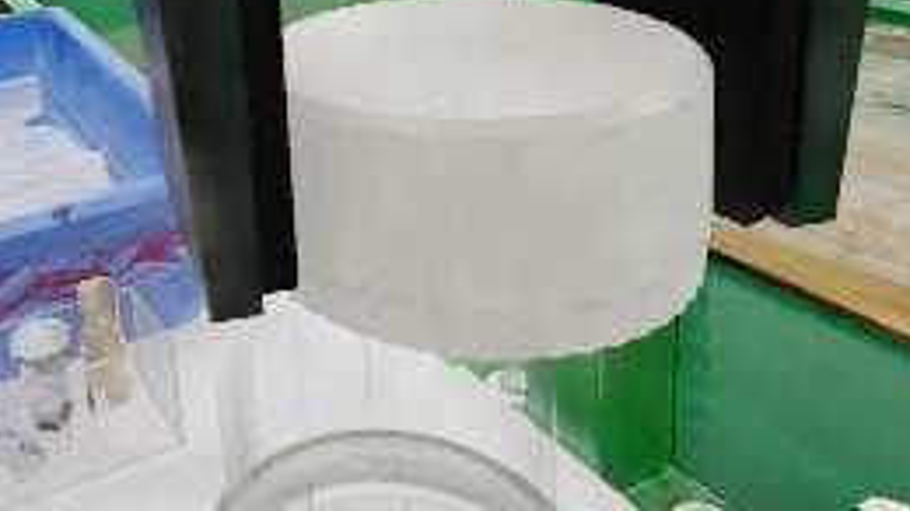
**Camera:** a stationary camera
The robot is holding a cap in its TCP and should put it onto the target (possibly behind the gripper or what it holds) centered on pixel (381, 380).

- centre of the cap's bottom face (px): (467,236)
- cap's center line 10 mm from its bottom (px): (464,135)
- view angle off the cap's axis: 62°
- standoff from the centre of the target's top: 17 mm
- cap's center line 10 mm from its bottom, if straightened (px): (464,135)
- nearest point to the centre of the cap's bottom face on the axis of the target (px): (374,228)
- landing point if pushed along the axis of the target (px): (470,394)

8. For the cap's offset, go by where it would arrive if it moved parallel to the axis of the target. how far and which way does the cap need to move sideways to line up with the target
8 mm left

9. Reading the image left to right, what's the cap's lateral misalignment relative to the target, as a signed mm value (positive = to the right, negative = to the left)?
+8 mm

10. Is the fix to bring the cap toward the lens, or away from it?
Away from the lens, 1 mm.

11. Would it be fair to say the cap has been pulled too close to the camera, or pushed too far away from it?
pulled
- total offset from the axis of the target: 9 mm
